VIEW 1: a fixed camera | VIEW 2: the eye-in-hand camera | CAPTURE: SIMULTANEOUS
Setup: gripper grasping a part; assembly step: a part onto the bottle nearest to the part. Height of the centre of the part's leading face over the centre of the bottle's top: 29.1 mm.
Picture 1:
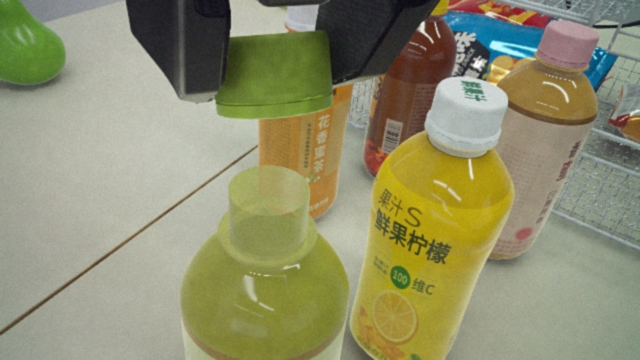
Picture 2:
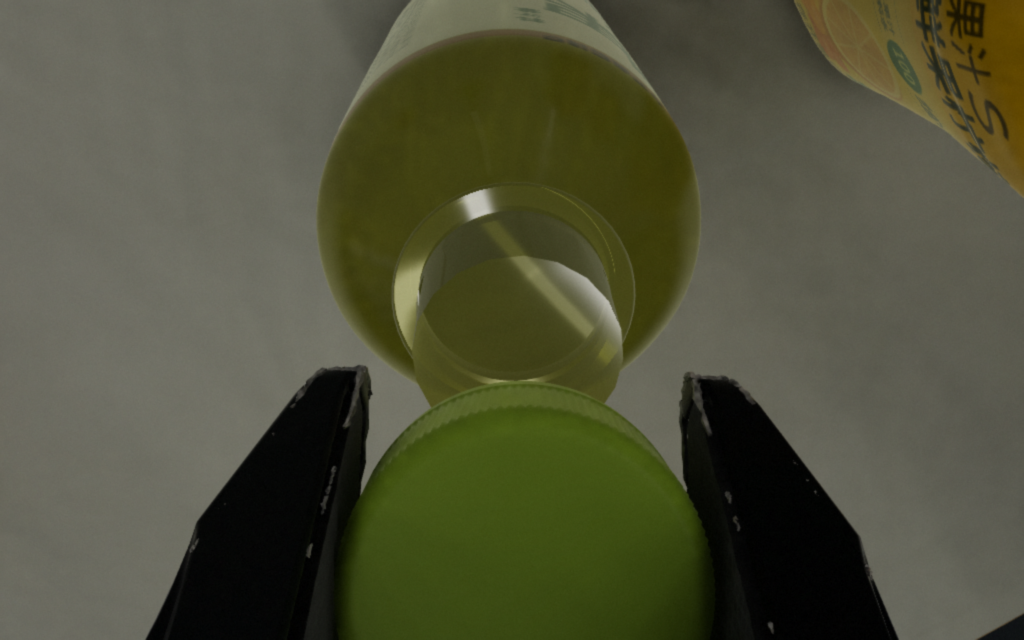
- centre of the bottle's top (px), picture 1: (269, 188)
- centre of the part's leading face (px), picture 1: (275, 109)
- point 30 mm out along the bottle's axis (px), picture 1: (272, 97)
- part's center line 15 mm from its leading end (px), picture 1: (269, 47)
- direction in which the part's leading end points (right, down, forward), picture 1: [0.07, 0.95, 0.29]
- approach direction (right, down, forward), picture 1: [-0.08, 0.80, 0.60]
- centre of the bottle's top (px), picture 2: (518, 355)
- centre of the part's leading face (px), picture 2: (521, 540)
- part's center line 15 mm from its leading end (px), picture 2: (524, 589)
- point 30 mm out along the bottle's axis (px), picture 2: (526, 503)
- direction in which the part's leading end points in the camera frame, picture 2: [-0.01, -0.04, 1.00]
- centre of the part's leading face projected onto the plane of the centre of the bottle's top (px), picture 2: (514, 391)
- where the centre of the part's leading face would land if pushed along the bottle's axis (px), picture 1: (272, 198)

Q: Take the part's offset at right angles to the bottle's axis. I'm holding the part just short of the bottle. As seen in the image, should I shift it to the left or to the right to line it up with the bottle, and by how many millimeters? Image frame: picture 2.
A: To the right, 1 mm

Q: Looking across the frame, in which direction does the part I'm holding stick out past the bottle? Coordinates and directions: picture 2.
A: To the left.

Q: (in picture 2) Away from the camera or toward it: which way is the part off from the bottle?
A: away

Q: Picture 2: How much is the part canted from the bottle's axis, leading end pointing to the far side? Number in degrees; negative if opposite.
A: 22

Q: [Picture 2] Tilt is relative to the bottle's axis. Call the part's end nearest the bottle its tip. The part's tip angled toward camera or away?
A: away
